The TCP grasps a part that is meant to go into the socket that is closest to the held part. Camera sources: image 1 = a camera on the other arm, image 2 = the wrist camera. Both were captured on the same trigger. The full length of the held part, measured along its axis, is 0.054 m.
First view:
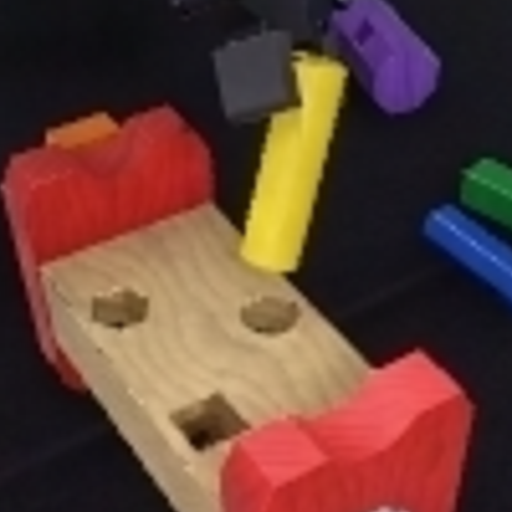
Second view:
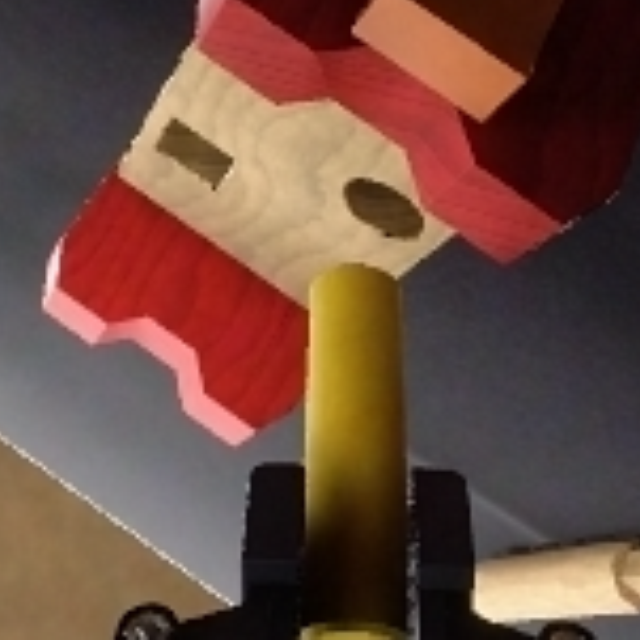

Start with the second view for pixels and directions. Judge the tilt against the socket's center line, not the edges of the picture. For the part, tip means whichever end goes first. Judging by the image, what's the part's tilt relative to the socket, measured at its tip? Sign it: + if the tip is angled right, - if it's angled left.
-24°
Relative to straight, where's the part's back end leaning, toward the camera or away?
It's leaning toward the camera.
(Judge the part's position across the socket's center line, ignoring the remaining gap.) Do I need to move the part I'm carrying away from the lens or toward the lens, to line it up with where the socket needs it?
I need to move it away from the lens.
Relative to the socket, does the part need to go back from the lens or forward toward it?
Back from the lens, 2.4 mm.
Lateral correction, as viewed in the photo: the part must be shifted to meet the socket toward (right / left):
Left
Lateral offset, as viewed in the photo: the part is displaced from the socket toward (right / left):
Right
